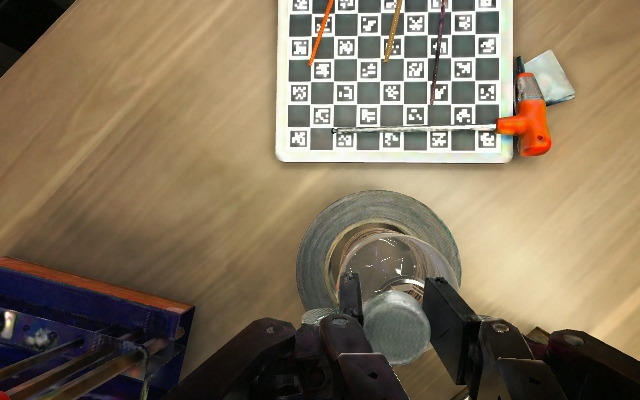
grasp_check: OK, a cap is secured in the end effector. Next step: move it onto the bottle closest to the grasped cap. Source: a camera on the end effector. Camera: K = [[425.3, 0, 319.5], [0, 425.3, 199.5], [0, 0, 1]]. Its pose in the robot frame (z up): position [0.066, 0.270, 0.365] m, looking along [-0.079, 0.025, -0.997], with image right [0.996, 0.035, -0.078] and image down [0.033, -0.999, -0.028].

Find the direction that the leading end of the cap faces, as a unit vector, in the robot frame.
[-0.11, 0.27, -0.96]
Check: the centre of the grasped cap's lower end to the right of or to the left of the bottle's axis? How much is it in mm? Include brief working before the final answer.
Leading end at [391, 321], bottle at [407, 311]
Gap along the axis ≈ 14.8 mm
Pushed straight on, it lands at [388, 312]
Its miss has a component of 19.8 px to the left
Scale that way ≈ 2.41 px/mm
Offset = 19.8 / 2.41 = 8.2 mm
Answer: 8.2 mm left
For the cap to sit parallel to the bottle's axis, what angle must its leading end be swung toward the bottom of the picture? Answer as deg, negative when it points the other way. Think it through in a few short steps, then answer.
Leading end at [391, 321]
10 mm back along its center line: [396, 335]
If it were straight, that would be at [393, 328]
The difference has a component of 7.7 px toward the bottom of the picture
At about 2.78 px/mm, that's 7.7 / 2.78 = 2.8 mm
Its tail end leans asin(2.8 / 10) = 16° that way, so its leading end points toward the top of the picture
Answer: 16
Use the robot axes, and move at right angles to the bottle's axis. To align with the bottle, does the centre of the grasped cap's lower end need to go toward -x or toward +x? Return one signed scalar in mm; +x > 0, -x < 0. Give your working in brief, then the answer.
Move to the right ≈ 8.2 mm, along [1.00, 0.04, 0.00]
Move toward the bottom of the picture ≈ -0.5 mm, along [0.04, -1.00, 0.00]
x: 8.2 × 1.0 + -0.5 × 0.04 = 8.2 mm
Answer: 8.2
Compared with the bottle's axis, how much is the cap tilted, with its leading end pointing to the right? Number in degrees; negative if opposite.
-6
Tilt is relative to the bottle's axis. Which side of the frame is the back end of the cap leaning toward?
Right
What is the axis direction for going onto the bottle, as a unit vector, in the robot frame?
[0.00, 0.00, -1.00]
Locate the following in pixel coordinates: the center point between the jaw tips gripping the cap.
[390, 297]
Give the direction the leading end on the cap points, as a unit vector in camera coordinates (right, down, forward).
[-0.02, -0.25, 0.97]
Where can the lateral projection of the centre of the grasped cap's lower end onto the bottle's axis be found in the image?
[412, 320]
